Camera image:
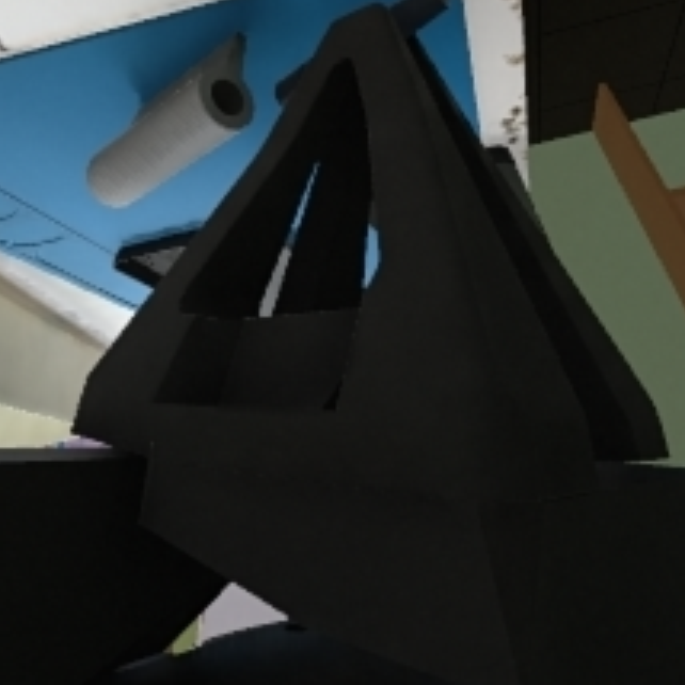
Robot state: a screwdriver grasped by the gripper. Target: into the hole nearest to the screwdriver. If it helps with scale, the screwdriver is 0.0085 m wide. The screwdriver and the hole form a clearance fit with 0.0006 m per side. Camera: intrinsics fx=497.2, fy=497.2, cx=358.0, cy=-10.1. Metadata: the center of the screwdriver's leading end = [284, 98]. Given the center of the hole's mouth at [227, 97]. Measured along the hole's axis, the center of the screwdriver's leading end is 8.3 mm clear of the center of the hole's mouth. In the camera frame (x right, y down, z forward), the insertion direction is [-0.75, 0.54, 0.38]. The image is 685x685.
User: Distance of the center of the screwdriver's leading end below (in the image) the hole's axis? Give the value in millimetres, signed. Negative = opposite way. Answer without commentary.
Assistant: 7.9
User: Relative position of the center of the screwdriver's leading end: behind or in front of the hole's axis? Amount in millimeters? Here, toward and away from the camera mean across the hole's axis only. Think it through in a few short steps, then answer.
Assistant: Leading end at [284, 98], hole at [227, 97]
Gap along the axis ≈ 8.3 mm
Pushed straight in, it lands at [261, 113]
Its miss has a component of 19.1 px away from the viewer
Scale that way ≈ 2.76 px/mm
Offset = 19.1 / 2.76 = 6.9 mm
Final answer: Behind, 6.9 mm
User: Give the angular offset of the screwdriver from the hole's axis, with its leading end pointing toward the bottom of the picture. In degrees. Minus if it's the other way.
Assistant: 0
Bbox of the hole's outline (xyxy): [211, 78, 244, 115]
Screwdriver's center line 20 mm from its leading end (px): [346, 56]
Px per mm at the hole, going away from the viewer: 2.9
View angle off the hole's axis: 49°
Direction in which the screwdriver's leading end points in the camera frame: [-0.77, 0.55, 0.31]
